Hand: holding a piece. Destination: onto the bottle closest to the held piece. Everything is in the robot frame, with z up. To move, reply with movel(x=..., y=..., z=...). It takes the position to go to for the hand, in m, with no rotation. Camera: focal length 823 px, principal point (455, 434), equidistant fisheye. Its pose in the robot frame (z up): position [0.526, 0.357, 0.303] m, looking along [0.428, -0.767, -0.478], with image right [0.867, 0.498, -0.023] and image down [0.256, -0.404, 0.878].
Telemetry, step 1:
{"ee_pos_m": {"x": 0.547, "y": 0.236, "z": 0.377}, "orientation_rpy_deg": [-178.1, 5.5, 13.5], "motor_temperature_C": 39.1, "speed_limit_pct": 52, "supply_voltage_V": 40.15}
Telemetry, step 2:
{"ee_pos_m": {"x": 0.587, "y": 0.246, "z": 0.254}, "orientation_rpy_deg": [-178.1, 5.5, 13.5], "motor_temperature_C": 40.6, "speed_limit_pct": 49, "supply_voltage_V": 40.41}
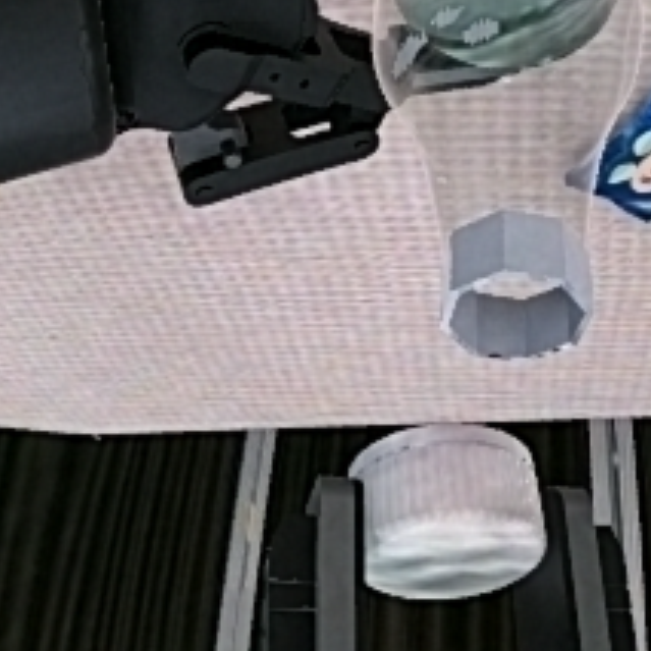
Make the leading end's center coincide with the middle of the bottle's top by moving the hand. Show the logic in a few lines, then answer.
Now at {"x": 0.587, "y": 0.246, "z": 0.254}
Move by {"x": 0.003, "y": 0.019, "z": -0.022}
x: 0.587 + 0.003 = 0.590
y: 0.246 + 0.019 = 0.265
z: 0.254 - 0.022 = 0.232
=> movel(x=0.590, y=0.265, z=0.232)
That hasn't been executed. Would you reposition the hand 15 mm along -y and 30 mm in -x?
movel(x=0.557, y=0.231, z=0.254)
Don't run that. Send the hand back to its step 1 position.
movel(x=0.547, y=0.236, z=0.377)
